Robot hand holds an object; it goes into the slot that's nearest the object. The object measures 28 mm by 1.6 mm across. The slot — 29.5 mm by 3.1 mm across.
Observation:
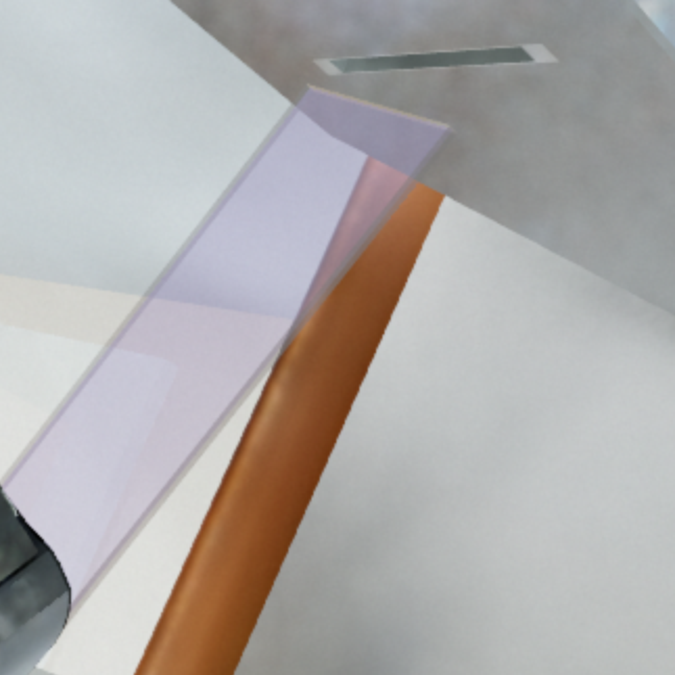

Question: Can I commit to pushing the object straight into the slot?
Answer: Not yet. Swing the object's back end 13.5° right and 6.8° closer to the camera, pivoting on its leading end. Move the object 2.9 mm right. Then guide it straight in.
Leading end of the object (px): (376, 106)
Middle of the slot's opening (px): (424, 60)
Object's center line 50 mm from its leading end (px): (121, 432)
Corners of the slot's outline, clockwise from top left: (328, 60), (521, 46), (535, 61), (342, 72)
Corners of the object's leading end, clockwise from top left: (306, 83), (450, 124), (457, 133), (313, 91)
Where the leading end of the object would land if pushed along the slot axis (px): (401, 52)
